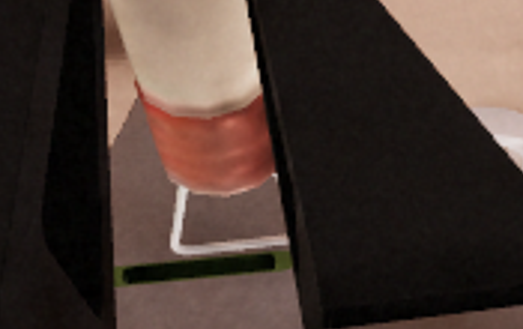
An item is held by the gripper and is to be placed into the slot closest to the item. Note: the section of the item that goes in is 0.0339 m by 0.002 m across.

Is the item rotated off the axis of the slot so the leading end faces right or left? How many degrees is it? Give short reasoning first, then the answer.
Leading end at (246, 245)
50 mm back along its center line: (227, 157)
If it were straight, that would be at (229, 156)
The difference has a component of 2.7 px left
At about 5.15 px/mm, that's 2.7 / 5.15 = 0.5 mm
Its rear end leans asin(0.5 / 50) = 1° that way, so its leading end points right
Answer: right, 1 deg

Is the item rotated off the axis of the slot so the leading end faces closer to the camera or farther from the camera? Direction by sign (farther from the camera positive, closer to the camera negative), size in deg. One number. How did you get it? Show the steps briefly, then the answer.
Leading end at (246, 245)
50 mm back along its center line: (227, 157)
If it were straight, that would be at (229, 156)
The difference has a component of 0.9 px closer to the camera
At about 4.77 px/mm, that's 0.9 / 4.77 = 0.2 mm
Its rear end leans asin(0.2 / 50) = 0° that way
Answer: 0

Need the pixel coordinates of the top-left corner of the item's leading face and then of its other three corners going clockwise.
(182, 249), (309, 234), (310, 242), (183, 256)
